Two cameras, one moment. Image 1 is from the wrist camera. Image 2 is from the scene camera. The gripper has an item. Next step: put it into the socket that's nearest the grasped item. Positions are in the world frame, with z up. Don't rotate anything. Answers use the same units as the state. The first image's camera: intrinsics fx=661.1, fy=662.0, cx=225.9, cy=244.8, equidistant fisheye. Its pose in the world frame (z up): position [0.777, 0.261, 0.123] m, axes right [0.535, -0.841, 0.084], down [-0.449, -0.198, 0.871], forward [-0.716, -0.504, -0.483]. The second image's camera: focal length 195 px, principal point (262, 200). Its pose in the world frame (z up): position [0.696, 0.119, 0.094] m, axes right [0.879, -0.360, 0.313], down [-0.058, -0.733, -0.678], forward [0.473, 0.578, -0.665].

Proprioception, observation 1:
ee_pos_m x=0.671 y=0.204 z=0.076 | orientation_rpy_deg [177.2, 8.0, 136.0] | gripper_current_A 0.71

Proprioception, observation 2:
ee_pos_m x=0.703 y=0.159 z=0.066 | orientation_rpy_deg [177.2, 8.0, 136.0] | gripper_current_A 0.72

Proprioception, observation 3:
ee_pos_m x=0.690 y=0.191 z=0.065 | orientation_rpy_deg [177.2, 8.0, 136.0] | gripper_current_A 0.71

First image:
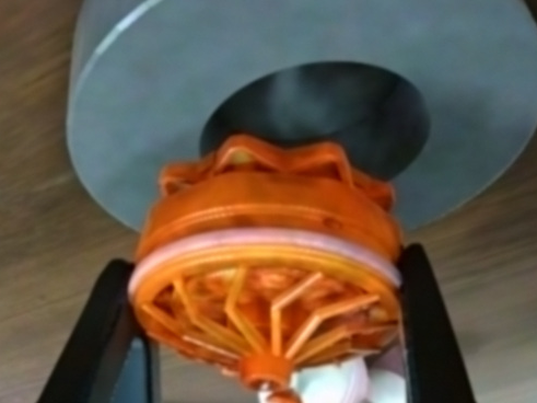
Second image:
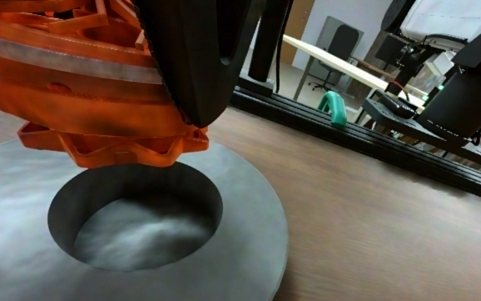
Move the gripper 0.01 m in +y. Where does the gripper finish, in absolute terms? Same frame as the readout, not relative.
x=0.690 y=0.201 z=0.065

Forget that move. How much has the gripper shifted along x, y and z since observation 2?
x=-0.013 y=0.032 z=-0.001

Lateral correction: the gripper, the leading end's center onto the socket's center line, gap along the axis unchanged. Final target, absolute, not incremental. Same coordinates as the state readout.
x=0.693 y=0.178 z=0.065

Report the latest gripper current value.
0.71 A
